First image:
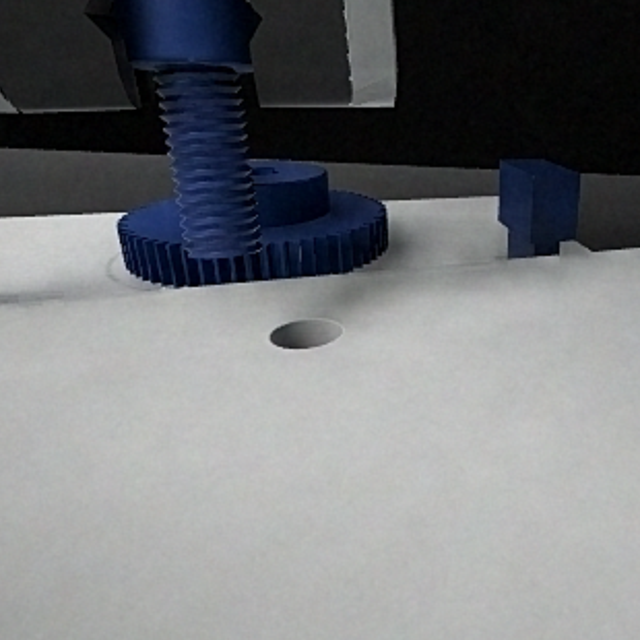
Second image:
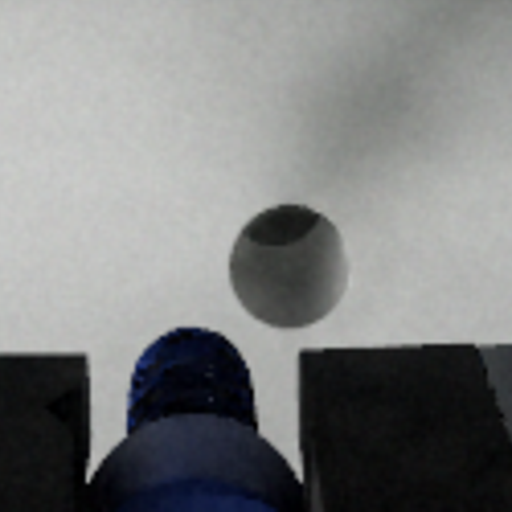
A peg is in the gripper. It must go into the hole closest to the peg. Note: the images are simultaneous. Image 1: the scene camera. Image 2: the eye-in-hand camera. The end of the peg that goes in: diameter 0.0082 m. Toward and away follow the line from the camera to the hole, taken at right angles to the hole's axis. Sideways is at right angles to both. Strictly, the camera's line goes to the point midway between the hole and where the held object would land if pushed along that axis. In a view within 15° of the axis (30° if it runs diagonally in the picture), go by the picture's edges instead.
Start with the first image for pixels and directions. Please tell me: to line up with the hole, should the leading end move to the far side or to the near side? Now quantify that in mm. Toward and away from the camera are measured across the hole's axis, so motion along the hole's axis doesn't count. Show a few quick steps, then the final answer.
The first image: leading end at x=225, y=251, hole at x=306, y=332
The second image: leading end at x=190, y=390, hole at x=290, y=267
Let g be the gap along the axis, d the offset away from the first image's camera, and s the offset to the right in the first image
s ≈ -8.1 mm
In the first image it looks 10.6 mm out along the axis: 0.91 g + 0.42 d + 0.02 s = 10.6
In the second image it looks 5.8 mm out along the axis: 0.41 g - 0.9 d + 0.13 s = 5.8
Solving: g = 12.7 mm, d = -1.8 mm
=> Far side, 1.8 mm
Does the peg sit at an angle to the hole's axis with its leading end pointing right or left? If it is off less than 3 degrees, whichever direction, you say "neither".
neither
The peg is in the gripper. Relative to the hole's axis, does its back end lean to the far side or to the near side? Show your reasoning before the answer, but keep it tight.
If it were straight, the peg would be seen about 73° from end-on
It's seen about 81° from end-on
Its back end leans 81 - 73 = 8° to the far side, so its leading end points to the near side
=> Far side
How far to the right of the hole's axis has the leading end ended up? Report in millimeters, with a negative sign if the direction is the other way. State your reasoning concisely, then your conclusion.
Leading end at x=225, y=251, hole at x=306, y=332
Gap along the axis ≈ 12.7 mm
Pushed straight in, it lands at x=240, y=348
Its miss has a component of 68.1 px left
Scale that way ≈ 8.42 px/mm
Offset = 68.1 / 8.42 = 8.1 mm
=> -8.1
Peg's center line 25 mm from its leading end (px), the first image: x=189, y=21
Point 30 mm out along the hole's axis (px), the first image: x=282, y=97
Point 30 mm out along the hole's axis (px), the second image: x=342, y=510
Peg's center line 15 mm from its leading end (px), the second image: x=193, y=495
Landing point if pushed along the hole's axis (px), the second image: x=186, y=300
